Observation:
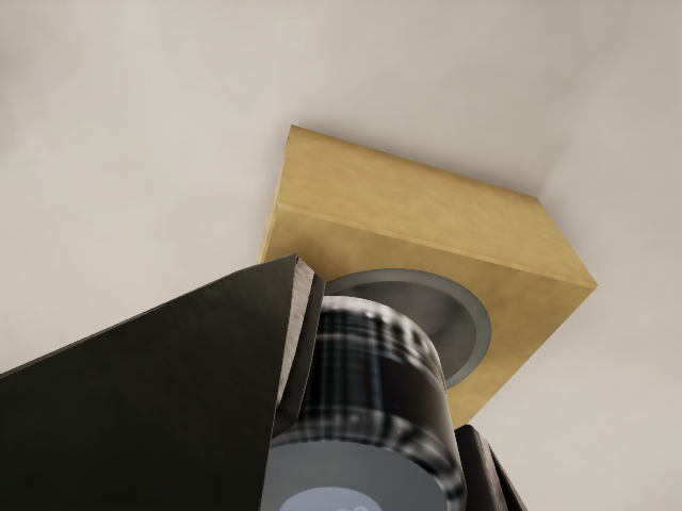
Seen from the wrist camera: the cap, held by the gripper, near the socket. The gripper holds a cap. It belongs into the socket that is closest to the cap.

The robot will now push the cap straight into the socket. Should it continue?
No. Swing the cap's back end 11 degrees away from the viewer, pivoting on its leading end. Move the cap 8.5 mm to the right and 7.2 mm away from the viewer. Then guide it straight in.
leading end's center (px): (333, 382)
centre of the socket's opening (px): (383, 347)
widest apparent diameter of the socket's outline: 185 px
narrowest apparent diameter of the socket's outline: 117 px
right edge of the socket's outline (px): (475, 342)
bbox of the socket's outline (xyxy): [292, 280, 476, 399]
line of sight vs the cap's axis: 45 degrees
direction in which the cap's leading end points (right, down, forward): [0.00, -0.47, 0.88]
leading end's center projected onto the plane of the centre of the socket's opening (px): (333, 323)
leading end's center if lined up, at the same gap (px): (390, 405)
